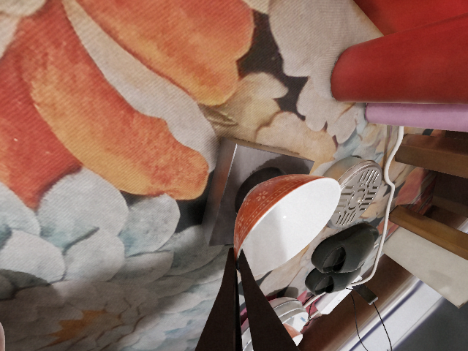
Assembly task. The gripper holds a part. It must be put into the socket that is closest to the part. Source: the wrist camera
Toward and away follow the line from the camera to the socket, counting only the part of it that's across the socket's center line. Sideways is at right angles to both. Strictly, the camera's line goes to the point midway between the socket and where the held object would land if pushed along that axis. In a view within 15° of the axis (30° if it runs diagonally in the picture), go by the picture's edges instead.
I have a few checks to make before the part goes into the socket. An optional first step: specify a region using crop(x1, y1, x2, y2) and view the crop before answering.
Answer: crop(190, 120, 330, 260)
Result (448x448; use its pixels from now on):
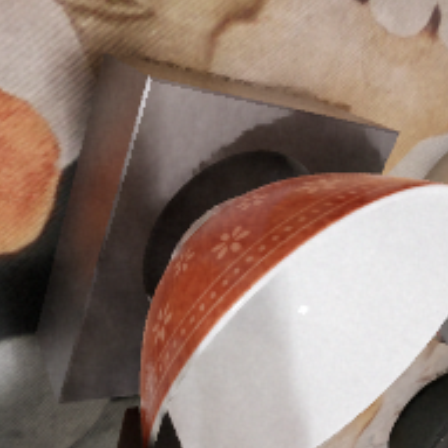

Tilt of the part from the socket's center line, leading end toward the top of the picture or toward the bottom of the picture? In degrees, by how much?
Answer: up, 2 deg

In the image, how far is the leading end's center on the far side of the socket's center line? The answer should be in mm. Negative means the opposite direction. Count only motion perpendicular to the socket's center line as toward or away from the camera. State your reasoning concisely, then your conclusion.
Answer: Leading end at [225, 250], socket at [237, 246]
Gap along the axis ≈ 4.6 mm
Pushed straight in, it lands at [218, 243]
Its miss has a component of 15.8 px to the near side
Scale that way ≈ 2.0 px/mm
Offset = 15.8 / 2.0 = 7.9 mm
Final answer: -7.9

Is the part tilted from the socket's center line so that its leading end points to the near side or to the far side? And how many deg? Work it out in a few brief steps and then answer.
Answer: Leading end at [225, 250]
30 mm back along its center line: [284, 312]
If it were straight, that would be at [280, 303]
The difference has a component of 10.2 px to the far side
At about 2.09 px/mm, that's 10.2 / 2.09 = 4.9 mm
Its back end leans asin(4.9 / 30) = 9° that way, so its leading end points to the near side
Final answer: near side, 9 deg
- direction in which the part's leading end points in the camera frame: [-0.46, -0.51, 0.73]
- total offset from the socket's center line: 8.8 mm
